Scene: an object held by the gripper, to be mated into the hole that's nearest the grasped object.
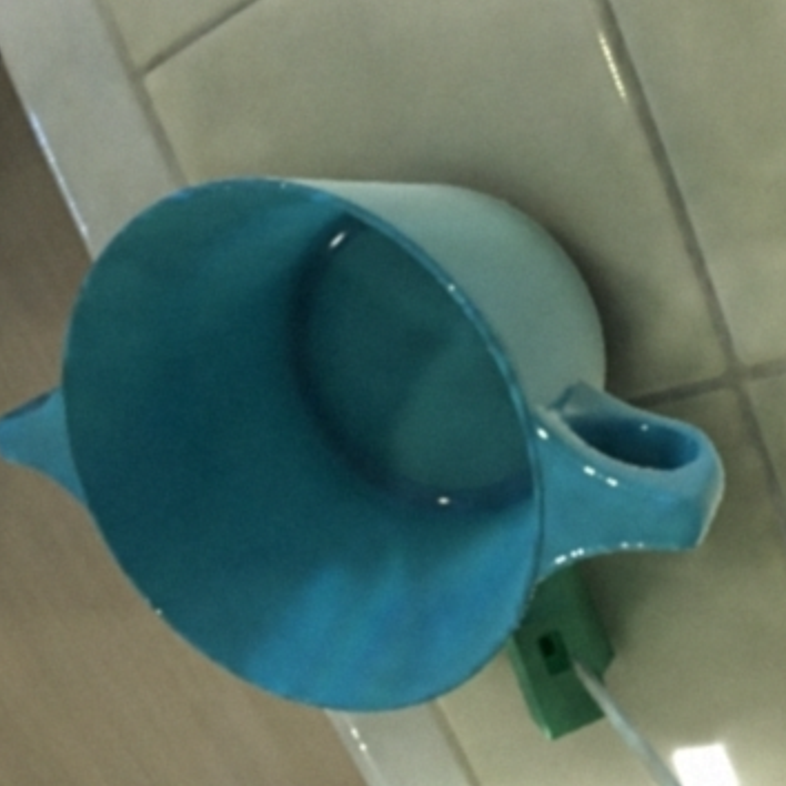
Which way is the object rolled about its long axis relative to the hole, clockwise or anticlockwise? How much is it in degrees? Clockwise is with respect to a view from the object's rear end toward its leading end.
4 deg clockwise
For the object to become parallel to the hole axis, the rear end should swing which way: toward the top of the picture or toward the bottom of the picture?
Up
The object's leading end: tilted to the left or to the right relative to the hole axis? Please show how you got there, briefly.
Leading end at [577, 664]
50 mm back along its center line: [644, 755]
If it were straight, that would be at [668, 740]
The difference has a component of 23.6 px to the left
At about 6.12 px/mm, that's 23.6 / 6.12 = 3.9 mm
Its rear end leans asin(3.9 / 50) = 4° that way, so its leading end points to the right
Final answer: Right
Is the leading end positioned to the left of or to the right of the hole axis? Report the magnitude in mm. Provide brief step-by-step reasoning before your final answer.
Leading end at [577, 664], hole at [554, 652]
Gap along the axis ≈ 6.2 mm
Pushed straight in, it lands at [568, 657]
Its miss has a component of 13.8 px to the right
Scale that way ≈ 4.86 px/mm
Offset = 13.8 / 4.86 = 2.8 mm
Final answer: 2.8 mm right
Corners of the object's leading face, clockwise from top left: [570, 654], [577, 652], [583, 674], [577, 676]
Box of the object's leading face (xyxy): [570, 652, 583, 676]
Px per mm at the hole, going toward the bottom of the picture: 4.9
